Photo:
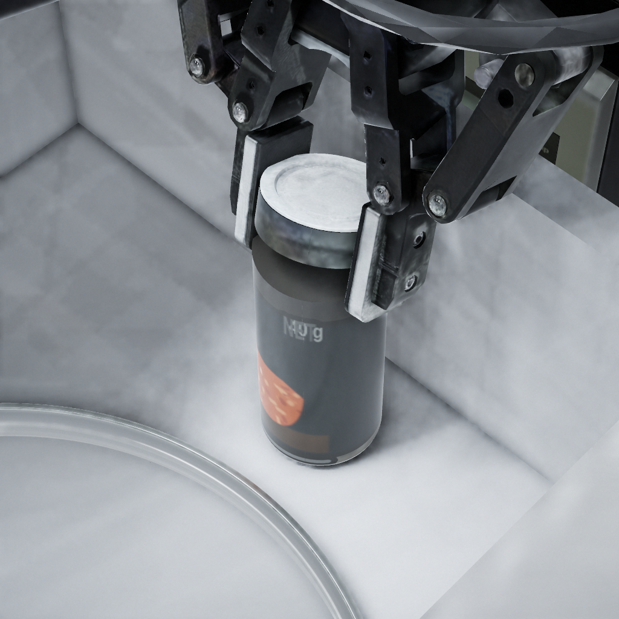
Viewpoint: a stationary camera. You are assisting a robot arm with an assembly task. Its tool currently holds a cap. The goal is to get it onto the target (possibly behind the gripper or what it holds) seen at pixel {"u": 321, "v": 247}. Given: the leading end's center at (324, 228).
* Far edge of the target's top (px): (321, 193)
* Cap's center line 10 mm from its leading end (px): (329, 198)
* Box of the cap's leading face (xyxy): [254, 191, 394, 268]
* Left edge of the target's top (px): (251, 246)
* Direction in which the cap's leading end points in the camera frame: [-0.13, 0.81, 0.57]
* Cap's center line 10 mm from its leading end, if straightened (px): (325, 205)
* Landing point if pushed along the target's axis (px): (324, 247)
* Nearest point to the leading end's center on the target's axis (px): (321, 227)

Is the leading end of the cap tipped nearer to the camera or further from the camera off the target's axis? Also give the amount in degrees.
Nearer, 18.4°

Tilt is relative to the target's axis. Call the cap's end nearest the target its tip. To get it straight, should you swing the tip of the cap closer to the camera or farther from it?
farther

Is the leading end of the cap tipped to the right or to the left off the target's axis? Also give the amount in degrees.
Left, 7.8°

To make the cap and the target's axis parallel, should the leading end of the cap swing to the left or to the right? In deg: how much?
Right, 7.8°

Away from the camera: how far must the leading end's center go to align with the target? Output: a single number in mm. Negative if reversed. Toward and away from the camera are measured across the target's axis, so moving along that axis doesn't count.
0.2

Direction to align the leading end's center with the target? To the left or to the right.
Left

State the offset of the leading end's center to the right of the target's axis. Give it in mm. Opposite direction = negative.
1.0
